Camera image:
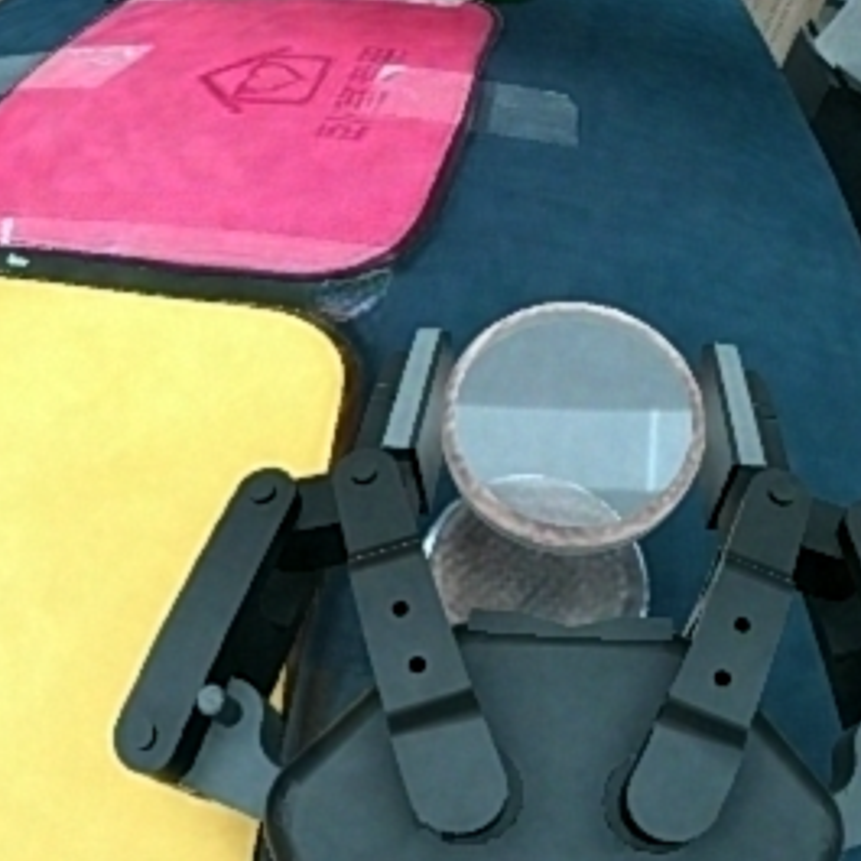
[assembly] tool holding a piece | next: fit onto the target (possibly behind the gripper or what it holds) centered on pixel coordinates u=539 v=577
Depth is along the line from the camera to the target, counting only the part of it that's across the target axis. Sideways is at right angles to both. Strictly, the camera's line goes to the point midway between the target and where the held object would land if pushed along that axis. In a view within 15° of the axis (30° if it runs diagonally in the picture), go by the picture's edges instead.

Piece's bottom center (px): (571, 429)
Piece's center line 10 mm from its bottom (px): (574, 410)
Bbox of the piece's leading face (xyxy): [444, 322, 696, 554]
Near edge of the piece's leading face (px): (511, 540)
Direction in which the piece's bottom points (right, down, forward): [0.02, 0.41, 0.91]
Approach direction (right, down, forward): [-0.16, 0.50, 0.85]
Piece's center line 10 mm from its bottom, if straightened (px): (582, 406)
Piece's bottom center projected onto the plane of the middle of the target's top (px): (555, 463)
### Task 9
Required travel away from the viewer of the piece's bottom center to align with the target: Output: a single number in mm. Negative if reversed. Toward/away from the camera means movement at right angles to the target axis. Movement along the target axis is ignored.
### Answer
-29.2
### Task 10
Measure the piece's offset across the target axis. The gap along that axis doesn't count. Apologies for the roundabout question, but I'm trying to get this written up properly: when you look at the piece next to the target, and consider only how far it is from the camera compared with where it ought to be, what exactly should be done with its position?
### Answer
Move it closer to the camera
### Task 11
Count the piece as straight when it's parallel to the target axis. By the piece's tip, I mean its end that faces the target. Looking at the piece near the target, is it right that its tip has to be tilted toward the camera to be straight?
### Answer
Yes
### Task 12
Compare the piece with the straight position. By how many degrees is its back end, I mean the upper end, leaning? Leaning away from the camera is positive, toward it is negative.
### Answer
-10°
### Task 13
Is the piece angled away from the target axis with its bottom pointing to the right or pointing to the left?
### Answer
Right
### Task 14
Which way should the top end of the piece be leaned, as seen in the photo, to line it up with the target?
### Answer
Right
